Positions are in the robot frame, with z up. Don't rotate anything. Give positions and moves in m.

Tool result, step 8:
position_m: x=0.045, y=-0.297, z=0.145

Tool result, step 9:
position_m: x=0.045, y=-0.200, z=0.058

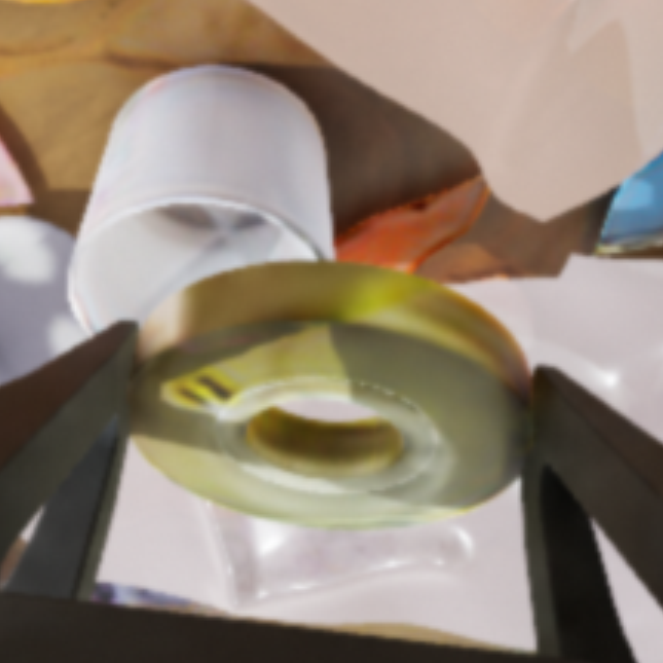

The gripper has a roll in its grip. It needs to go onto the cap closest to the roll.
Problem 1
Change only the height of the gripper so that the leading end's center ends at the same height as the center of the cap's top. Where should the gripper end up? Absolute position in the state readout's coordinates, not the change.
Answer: x=0.045, y=-0.200, z=0.040
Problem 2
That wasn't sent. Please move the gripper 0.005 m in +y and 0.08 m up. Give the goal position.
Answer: x=0.045, y=-0.195, z=0.138
